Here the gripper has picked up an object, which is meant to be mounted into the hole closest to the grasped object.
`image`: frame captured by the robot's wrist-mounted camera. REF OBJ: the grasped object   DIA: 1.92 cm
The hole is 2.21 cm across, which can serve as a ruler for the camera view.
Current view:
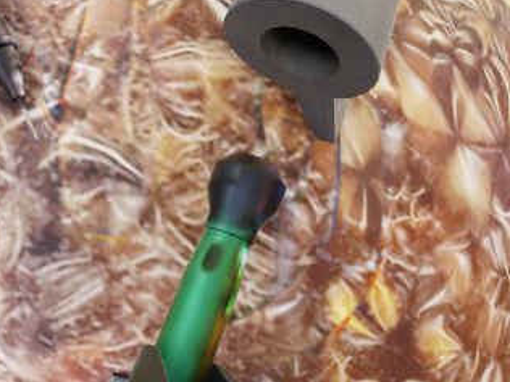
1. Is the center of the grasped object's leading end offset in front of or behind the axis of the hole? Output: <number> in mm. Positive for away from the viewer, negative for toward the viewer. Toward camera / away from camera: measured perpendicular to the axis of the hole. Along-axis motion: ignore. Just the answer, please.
5
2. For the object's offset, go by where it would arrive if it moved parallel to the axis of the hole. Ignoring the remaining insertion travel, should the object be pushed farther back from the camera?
No.
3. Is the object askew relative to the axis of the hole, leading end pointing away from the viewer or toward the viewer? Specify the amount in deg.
away, 0.8°
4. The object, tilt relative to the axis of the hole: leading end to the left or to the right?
left
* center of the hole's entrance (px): (299, 53)
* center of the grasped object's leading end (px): (255, 164)
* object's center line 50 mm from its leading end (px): (185, 349)
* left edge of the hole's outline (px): (259, 38)
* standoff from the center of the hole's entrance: 33 mm
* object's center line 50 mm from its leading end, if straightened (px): (179, 346)
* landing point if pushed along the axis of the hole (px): (296, 63)
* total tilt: 2.2°
